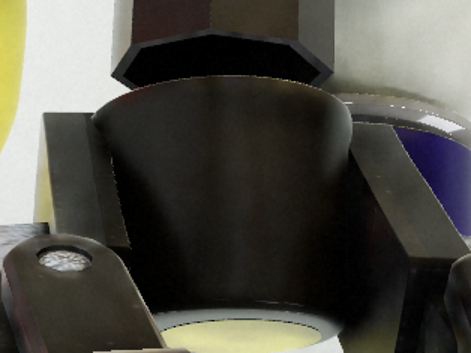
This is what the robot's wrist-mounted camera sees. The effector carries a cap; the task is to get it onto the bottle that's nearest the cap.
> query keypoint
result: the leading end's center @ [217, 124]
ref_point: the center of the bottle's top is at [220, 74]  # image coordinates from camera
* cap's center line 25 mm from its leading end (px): [223, 323]
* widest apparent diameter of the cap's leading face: 262 px
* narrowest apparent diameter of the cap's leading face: 92 px
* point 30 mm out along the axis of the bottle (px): [212, 320]
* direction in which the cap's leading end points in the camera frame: [0.02, -0.96, 0.30]
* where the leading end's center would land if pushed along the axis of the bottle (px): [218, 94]
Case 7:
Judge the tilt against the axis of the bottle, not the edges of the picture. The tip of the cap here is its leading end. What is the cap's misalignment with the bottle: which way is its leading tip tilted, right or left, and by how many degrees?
Left, 3 degrees
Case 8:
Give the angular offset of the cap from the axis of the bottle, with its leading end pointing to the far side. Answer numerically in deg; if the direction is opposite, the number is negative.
0
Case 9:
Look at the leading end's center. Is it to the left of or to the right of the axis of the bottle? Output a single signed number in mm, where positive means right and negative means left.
-0.1
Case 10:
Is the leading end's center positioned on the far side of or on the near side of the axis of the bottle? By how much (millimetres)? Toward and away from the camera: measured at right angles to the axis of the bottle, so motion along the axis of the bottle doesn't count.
far side, 6.5 mm
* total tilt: 3°
